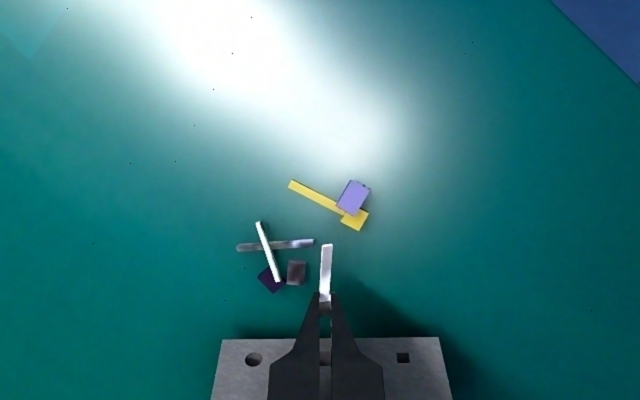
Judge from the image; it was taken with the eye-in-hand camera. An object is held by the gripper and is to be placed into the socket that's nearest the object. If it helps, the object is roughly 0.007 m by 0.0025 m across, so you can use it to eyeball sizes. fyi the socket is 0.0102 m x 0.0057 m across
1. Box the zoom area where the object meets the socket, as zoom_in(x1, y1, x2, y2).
zoom_in(220, 240, 380, 400)
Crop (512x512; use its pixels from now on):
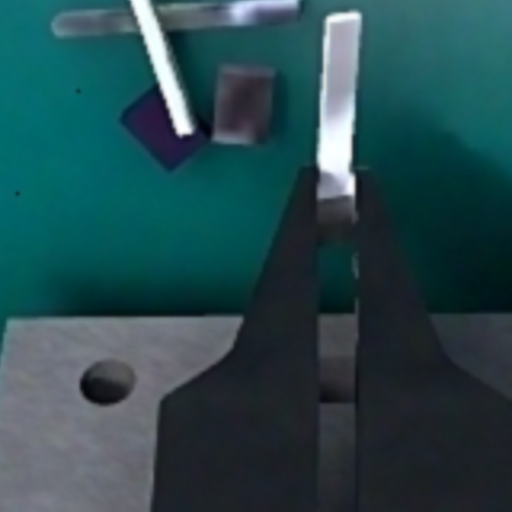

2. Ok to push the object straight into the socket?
No. Swing the object's rear end 4° left, pivoting on its leading end. Twist it 16° clockwise, as seen from its rear end. Shift the object 1.1 mm right and 8.0 mm towards the camera. Then push it straight in.

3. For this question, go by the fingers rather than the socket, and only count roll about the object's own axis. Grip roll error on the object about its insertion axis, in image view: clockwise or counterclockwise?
counterclockwise

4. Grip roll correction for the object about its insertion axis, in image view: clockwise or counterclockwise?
clockwise
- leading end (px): [331, 236]
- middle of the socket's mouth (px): [346, 379]
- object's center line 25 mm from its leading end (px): [344, 47]
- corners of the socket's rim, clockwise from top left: [296, 357], [396, 356], [398, 402], [295, 403]
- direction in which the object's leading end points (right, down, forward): [-0.04, 0.82, 0.58]

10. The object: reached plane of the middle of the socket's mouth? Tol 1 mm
no
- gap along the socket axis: 12.0 mm
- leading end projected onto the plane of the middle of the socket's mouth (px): [333, 317]
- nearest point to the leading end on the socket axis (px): [344, 298]
